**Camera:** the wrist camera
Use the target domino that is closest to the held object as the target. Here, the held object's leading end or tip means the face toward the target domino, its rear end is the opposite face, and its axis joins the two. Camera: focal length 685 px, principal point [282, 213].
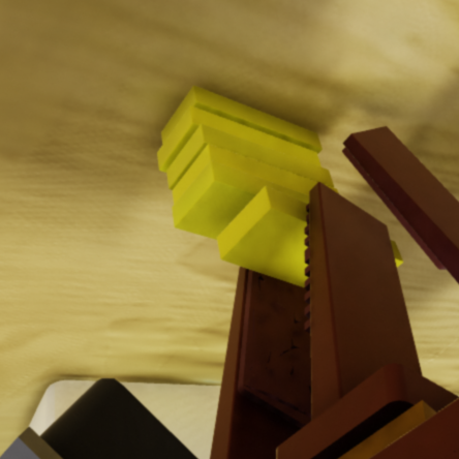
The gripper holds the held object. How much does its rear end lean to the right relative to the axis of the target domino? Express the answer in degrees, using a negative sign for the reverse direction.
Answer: 1
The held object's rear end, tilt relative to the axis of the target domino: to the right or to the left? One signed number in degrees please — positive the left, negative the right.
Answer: -1
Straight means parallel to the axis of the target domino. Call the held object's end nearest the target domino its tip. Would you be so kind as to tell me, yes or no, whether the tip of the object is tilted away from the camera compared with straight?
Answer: Yes
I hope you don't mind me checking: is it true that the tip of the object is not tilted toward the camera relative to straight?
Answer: Yes
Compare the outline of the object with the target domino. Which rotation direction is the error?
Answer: Clockwise
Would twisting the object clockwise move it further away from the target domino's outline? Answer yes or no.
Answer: Yes
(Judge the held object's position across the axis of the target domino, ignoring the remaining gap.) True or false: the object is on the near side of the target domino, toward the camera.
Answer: True
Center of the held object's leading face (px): [309, 239]
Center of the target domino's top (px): [264, 227]
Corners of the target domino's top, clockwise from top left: [214, 179], [348, 225], [304, 266], [173, 228]
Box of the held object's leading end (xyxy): [215, 184, 395, 283]
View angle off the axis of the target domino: 52°
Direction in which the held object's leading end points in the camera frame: [-0.20, -0.72, 0.67]
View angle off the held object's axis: 51°
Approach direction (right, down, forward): [-0.20, -0.76, 0.62]
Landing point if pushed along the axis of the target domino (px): [300, 205]
